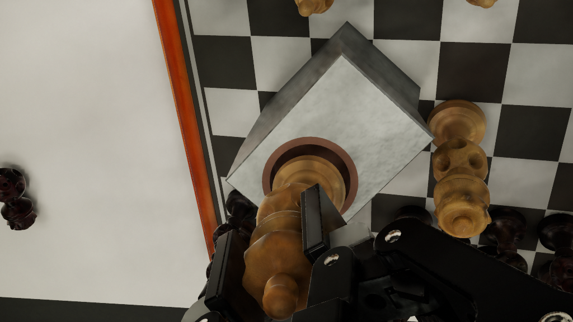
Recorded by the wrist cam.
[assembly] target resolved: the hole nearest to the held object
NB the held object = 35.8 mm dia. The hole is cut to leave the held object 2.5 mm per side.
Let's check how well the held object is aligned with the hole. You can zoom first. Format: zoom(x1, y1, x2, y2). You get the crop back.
zoom(200, 62, 460, 322)
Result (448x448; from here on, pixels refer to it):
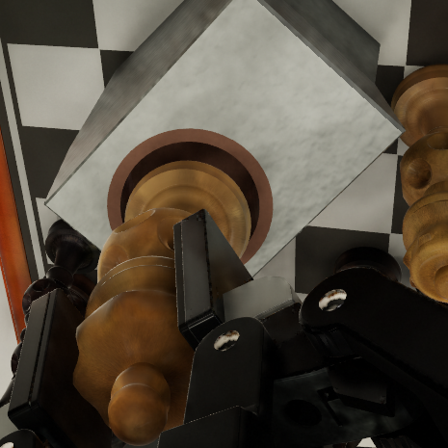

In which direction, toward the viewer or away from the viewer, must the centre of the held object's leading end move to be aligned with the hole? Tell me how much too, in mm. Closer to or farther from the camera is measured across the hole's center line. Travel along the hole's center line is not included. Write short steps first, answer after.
Leading end at (188, 220), hole at (189, 207)
Gap along the axis ≈ 9.5 mm
Pushed straight in, it lands at (189, 208)
Its miss has a component of 0.7 px away from the viewer
Scale that way ≈ 3.15 px/mm
Offset = 0.7 / 3.15 = 0.2 mm
=> toward, 0.2 mm

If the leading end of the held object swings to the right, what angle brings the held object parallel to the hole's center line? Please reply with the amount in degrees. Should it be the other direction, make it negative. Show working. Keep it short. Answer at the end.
Leading end at (188, 220)
50 mm back along its center line: (165, 274)
If it were straight, that would be at (183, 303)
The difference has a component of 19.6 px to the left
At about 4.29 px/mm, that's 19.6 / 4.29 = 4.6 mm
Its tail end leans asin(4.6 / 50) = 5° that way, so its leading end points to the right
=> -5

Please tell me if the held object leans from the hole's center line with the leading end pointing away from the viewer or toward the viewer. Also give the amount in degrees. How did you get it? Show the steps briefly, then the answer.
Leading end at (188, 220)
50 mm back along its center line: (165, 274)
If it were straight, that would be at (183, 303)
The difference has a component of 26.3 px toward the viewer
At about 3.85 px/mm, that's 26.3 / 3.85 = 6.8 mm
Its tail end leans asin(6.8 / 50) = 8° that way, so its leading end points away from the viewer
=> away, 8°
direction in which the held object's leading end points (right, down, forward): [0.15, -0.20, 0.97]
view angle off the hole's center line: 22°
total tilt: 9°
